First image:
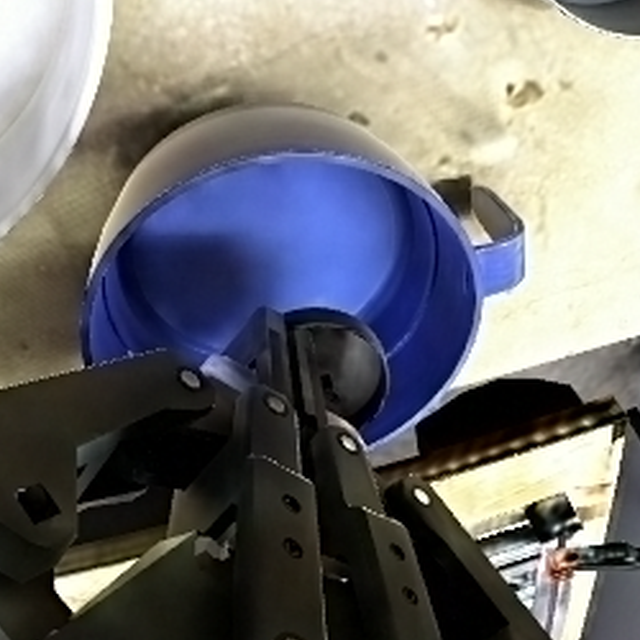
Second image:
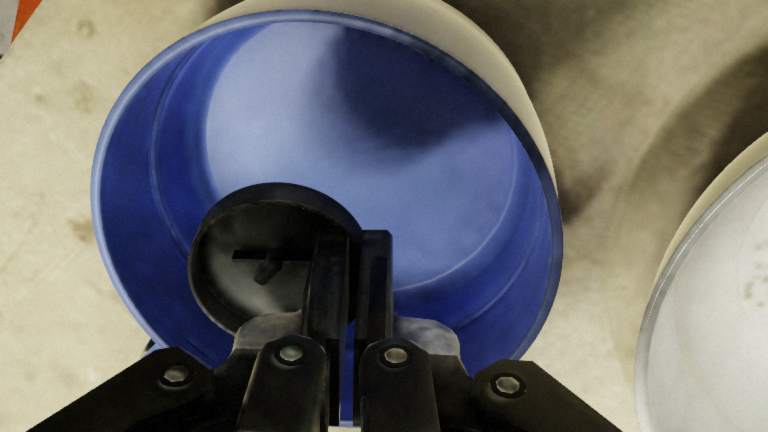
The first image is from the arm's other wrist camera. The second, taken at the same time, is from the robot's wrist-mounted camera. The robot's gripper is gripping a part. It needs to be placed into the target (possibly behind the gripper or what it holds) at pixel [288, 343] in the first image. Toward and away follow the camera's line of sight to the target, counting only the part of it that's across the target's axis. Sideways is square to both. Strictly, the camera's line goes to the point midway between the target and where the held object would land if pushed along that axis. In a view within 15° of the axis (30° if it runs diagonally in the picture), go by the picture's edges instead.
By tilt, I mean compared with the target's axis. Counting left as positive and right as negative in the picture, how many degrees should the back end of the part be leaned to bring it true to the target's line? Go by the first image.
-4°
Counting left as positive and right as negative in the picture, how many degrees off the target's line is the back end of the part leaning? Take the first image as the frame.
4°
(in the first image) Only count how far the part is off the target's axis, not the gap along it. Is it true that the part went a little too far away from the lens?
Yes
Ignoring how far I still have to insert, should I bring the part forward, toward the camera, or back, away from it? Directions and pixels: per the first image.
I should bring it forward.
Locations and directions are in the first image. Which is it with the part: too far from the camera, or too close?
Too far from the camera, 5 mm.
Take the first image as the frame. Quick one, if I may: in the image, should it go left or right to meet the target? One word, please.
left
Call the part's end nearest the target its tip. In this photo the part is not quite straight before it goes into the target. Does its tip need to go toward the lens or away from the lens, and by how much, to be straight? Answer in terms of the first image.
Toward the lens, 7°
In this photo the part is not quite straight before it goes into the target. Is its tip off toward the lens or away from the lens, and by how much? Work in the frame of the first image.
Away from the lens, 7°
